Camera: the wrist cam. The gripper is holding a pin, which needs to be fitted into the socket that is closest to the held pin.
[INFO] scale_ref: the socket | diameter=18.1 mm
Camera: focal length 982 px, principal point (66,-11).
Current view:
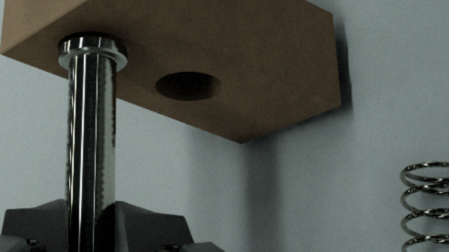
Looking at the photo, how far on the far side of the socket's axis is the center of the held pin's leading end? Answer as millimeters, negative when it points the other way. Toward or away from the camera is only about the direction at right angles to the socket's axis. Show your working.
Leading end at (93,49), socket at (93,48)
Gap along the axis ≈ 2.4 mm
Pushed straight in, it lands at (93,41)
Its miss has a component of 7.4 px nearer to the camera
Scale that way ≈ 1.87 px/mm
Offset = 7.4 / 1.87 = 4.0 mm
Final answer: -4.0

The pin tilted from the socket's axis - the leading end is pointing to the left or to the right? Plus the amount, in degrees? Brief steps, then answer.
Leading end at (93,49)
30 mm back along its center line: (90,166)
If it were straight, that would be at (87,163)
The difference has a component of 3.1 px to the right
At about 4.29 px/mm, that's 3.1 / 4.29 = 0.7 mm
Its rear end leans asin(0.7 / 30) = 1° that way, so its leading end points to the left
Final answer: Left, 1 degree

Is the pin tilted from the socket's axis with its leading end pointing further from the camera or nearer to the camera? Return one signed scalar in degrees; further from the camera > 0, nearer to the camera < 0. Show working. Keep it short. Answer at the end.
If it were straight, the pin would be seen about 62° from end-on
It's seen about 66° from end-on
Its rear end leans 66 - 62 = 4° further from the camera, so its leading end points nearer to the camera
Final answer: -4

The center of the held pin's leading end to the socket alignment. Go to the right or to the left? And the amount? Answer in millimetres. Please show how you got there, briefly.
Leading end at (93,49), socket at (93,48)
Gap along the axis ≈ 2.4 mm
Pushed straight in, it lands at (93,41)
Its miss has a component of 0.0 px to the right
Scale that way ≈ 3.98 px/mm
Offset = 0.0 / 3.98 = 0.0 mm
Final answer: 0.0 mm
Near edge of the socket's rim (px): (93,31)
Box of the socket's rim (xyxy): [57, 31, 128, 64]
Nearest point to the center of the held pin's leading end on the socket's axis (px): (92,57)
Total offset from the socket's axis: 3.9 mm
